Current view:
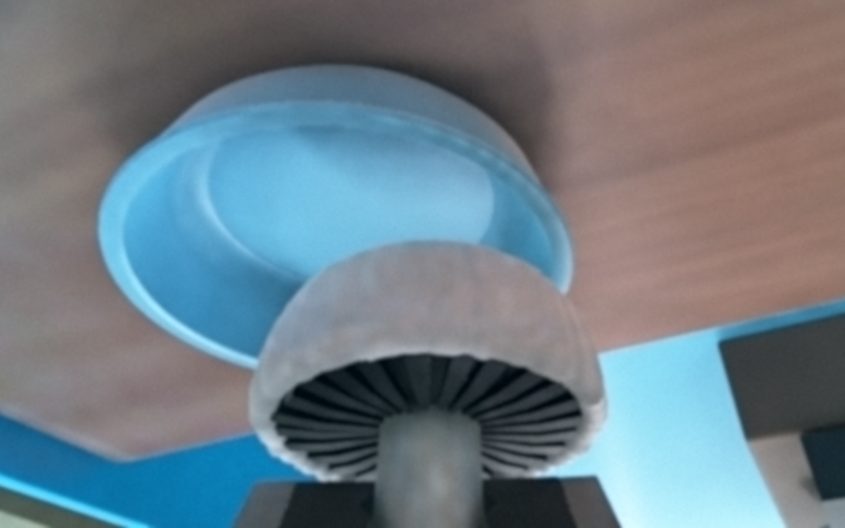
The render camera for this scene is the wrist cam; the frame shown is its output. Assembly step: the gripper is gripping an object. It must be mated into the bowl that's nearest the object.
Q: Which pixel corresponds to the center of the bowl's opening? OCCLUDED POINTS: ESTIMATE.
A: (344, 281)
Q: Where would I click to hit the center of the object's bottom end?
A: (432, 308)
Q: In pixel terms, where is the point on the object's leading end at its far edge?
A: (421, 367)
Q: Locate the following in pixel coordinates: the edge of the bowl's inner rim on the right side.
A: (549, 294)
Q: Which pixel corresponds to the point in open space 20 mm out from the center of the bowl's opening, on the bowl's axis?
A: (328, 401)
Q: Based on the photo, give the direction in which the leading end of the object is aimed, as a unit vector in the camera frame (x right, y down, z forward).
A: [-0.02, -0.73, 0.68]
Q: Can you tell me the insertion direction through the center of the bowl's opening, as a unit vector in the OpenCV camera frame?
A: [-0.01, -0.74, 0.67]
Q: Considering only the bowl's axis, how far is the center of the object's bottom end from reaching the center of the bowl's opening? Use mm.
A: 7.8 mm
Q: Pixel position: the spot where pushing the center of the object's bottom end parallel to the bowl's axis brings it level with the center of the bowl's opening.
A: (433, 264)
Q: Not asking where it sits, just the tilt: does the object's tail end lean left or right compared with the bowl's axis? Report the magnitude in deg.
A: 0°
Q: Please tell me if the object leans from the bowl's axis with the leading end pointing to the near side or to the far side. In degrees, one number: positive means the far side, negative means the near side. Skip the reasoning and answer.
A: +1
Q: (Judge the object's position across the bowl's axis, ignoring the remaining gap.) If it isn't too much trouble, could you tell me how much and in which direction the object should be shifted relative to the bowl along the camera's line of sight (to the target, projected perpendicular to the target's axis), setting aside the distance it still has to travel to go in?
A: 6.1 mm away from the camera
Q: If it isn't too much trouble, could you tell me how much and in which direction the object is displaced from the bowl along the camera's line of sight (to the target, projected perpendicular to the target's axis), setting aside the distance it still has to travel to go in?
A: 6.1 mm toward the camera
